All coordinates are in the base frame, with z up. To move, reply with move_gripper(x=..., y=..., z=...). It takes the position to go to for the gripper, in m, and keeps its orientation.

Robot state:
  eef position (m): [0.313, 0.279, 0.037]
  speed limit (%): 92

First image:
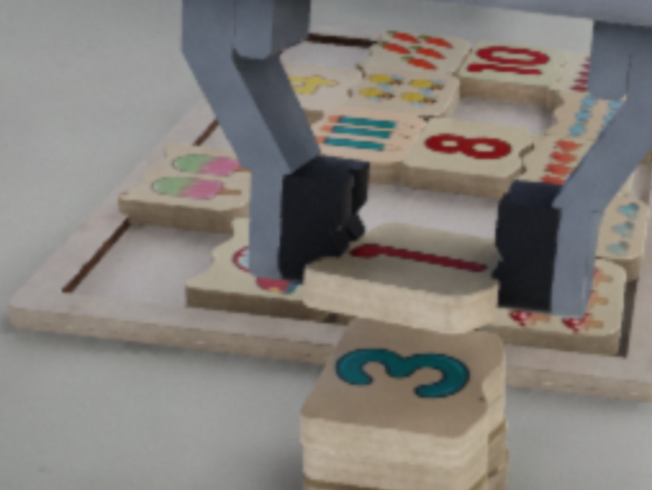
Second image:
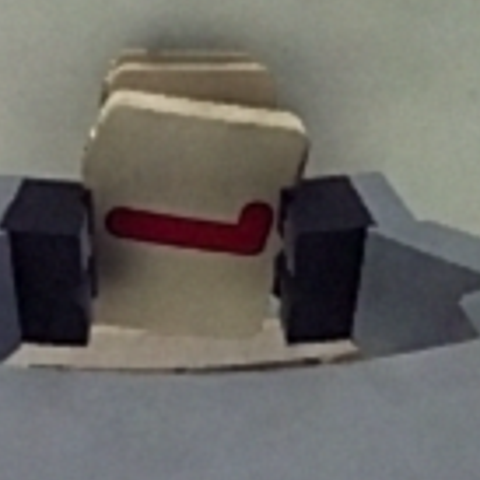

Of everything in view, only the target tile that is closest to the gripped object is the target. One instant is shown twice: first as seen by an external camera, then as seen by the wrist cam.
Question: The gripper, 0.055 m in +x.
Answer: move_gripper(x=0.368, y=0.279, z=0.037)
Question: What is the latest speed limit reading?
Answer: 92%
